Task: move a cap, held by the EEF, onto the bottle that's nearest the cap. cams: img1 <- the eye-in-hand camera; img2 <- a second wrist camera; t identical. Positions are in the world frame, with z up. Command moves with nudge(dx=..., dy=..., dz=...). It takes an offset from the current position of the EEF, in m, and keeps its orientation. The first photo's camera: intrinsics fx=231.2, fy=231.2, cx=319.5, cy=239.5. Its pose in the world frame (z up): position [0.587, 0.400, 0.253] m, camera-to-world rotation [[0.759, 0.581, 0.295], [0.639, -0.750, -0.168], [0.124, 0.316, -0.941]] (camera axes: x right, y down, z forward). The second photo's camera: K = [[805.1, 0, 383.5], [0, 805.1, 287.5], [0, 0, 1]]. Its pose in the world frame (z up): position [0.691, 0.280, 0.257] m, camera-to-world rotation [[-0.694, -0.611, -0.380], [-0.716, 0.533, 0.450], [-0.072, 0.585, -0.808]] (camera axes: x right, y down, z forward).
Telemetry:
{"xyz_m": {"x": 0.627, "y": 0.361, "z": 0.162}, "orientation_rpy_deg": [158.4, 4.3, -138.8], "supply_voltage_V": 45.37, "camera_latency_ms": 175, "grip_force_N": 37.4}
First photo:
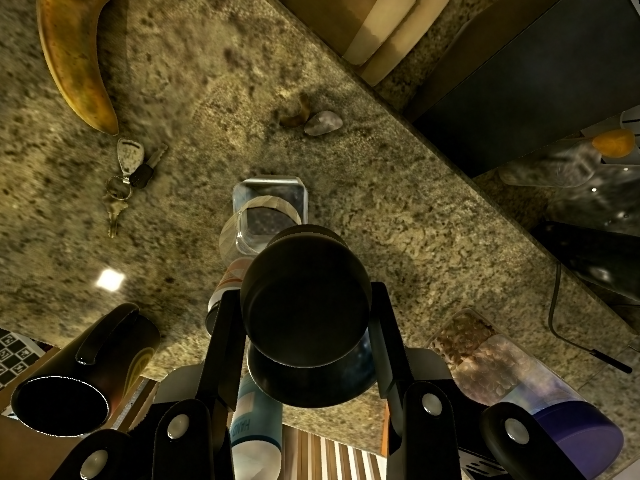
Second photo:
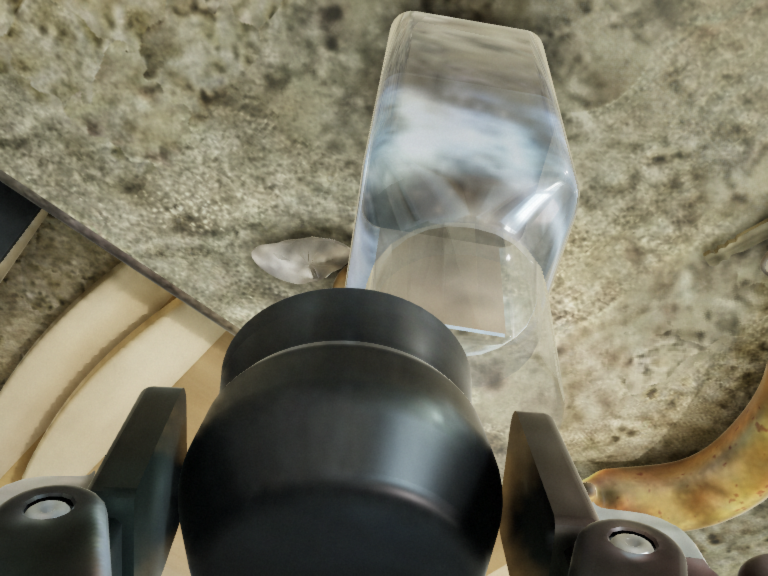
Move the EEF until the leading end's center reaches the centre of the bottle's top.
nudge(dx=-0.023, dy=-0.007, dz=-0.006)
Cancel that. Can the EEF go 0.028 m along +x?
nudge(dx=0.028, dy=0.000, dz=0.000)
